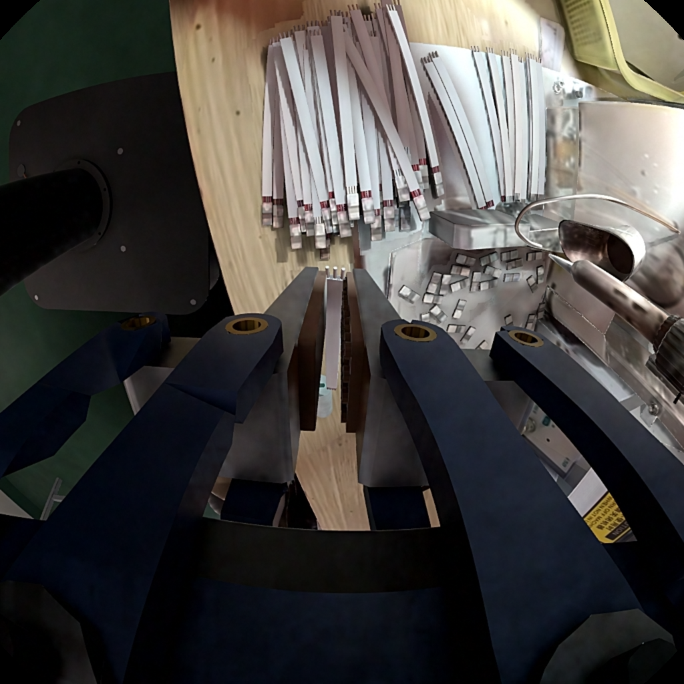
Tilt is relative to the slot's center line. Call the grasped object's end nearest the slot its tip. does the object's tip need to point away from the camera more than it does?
no

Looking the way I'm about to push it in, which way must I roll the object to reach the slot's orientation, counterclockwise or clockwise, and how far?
Counterclockwise, 10°.

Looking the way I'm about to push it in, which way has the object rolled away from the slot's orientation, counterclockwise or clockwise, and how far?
Clockwise, 10°.

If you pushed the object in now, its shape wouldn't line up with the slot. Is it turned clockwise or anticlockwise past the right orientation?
It's turned clockwise past it.

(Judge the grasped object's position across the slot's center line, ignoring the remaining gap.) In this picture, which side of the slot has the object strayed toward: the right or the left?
It has strayed toward the right.

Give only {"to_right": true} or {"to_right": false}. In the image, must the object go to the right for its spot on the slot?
{"to_right": false}

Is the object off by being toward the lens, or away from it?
Toward the lens, 10.1 mm.

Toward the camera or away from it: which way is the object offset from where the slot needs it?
Toward
